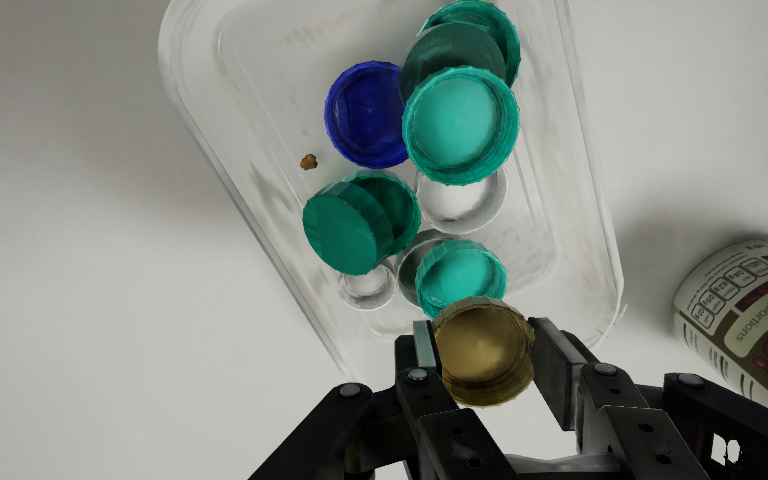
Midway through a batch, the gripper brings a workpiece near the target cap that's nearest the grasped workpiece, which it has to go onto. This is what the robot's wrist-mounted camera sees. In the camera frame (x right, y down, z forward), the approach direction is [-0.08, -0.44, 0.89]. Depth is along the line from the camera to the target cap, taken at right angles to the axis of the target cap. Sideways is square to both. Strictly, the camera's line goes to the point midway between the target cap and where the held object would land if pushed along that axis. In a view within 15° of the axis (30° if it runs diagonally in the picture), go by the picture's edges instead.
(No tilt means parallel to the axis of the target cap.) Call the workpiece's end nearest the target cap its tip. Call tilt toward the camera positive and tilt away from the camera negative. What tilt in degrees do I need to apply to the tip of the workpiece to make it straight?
+15°

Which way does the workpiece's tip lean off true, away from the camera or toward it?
Away
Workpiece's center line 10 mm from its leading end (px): x=482, y=356
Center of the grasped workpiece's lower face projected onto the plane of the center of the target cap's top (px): x=457, y=295

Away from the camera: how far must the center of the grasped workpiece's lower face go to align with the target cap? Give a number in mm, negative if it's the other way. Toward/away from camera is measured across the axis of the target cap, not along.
-2.1

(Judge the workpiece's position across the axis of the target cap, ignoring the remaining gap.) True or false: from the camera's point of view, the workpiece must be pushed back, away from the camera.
False
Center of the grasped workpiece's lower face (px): x=476, y=343
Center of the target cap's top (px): x=463, y=289
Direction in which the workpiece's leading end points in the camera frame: [0.02, -0.21, 0.98]
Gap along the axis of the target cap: 32.3 mm
